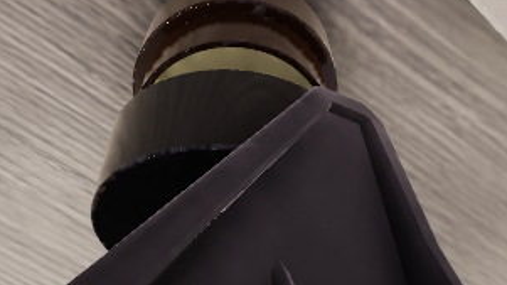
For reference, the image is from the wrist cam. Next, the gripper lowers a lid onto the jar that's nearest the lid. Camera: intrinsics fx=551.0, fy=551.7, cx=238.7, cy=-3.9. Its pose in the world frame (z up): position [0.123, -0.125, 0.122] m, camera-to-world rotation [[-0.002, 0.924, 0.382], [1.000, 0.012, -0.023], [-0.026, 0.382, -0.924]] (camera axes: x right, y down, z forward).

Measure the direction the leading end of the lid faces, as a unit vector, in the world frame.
[-0.26, 0.02, -0.97]

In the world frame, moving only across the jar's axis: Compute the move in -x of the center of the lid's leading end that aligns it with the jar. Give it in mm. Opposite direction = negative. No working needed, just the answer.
0.1

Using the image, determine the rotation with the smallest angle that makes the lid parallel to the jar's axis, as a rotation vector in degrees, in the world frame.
[-1, -15, 0]

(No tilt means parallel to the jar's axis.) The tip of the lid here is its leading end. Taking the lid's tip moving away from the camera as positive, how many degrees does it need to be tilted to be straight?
15°

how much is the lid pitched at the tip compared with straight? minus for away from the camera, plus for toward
+15°

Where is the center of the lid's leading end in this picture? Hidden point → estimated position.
(230, 153)

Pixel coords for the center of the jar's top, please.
(232, 129)

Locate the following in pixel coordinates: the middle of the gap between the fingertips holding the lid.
(215, 165)

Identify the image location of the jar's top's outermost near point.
(238, 39)

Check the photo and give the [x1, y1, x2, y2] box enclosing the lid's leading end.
[111, 68, 351, 219]

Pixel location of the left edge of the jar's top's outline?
(132, 123)

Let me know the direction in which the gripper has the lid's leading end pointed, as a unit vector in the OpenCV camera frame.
[0.04, -0.61, 0.79]

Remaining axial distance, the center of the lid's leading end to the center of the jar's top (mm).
7.3 mm

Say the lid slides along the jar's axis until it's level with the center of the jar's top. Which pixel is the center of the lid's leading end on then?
(232, 130)
